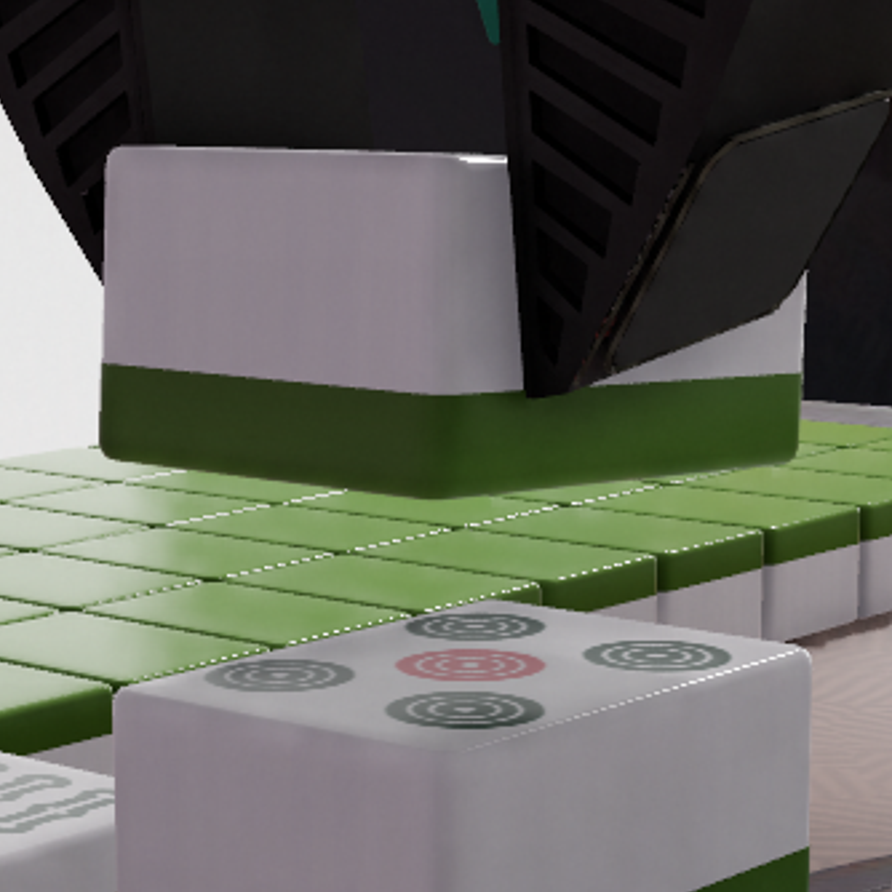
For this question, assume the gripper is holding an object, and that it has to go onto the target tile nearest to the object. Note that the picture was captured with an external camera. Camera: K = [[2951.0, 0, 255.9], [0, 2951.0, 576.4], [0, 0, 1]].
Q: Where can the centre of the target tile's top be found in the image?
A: [470, 664]
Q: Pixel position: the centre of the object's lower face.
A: [456, 463]
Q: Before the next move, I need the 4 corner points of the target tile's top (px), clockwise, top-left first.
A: [97, 686], [488, 593], [825, 644], [447, 756]
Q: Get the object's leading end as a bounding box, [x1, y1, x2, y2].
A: [85, 430, 808, 506]
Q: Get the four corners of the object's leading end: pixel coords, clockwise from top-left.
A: [85, 460], [472, 430], [808, 466], [435, 506]
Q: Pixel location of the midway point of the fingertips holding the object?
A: [452, 348]
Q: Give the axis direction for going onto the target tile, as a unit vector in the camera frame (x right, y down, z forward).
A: [0.02, 0.98, 0.18]
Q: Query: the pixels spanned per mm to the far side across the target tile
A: 2.6
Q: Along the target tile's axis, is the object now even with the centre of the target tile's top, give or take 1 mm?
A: No
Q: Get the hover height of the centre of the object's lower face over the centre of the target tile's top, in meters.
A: 0.016 m
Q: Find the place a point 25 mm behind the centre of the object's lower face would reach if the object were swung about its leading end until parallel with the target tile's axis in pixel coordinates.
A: [455, 155]
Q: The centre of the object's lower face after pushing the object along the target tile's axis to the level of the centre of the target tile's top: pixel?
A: [457, 654]
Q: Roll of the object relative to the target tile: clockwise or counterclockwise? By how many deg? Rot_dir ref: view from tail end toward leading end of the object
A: 0 deg
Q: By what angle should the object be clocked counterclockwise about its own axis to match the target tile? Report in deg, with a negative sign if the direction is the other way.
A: 0
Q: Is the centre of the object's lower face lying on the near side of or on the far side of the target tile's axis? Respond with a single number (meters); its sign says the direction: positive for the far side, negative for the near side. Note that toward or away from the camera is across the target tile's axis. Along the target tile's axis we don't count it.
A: +0.004
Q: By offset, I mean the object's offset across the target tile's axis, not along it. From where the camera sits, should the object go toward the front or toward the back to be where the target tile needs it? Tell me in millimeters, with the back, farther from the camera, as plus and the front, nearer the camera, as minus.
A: -4 mm
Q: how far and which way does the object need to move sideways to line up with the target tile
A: 1 mm right
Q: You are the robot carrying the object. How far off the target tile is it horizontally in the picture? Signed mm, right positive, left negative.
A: -1 mm
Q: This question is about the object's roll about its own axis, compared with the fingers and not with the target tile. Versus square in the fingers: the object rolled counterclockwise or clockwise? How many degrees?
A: Counterclockwise, 1 deg
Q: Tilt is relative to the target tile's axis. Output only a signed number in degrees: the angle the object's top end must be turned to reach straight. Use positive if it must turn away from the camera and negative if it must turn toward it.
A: -3
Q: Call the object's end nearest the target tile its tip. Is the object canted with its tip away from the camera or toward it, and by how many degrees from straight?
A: Tip toward the camera, 3°
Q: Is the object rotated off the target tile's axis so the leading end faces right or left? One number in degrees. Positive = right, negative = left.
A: -2
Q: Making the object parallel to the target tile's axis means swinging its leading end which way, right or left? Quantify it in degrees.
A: Right, 2 deg
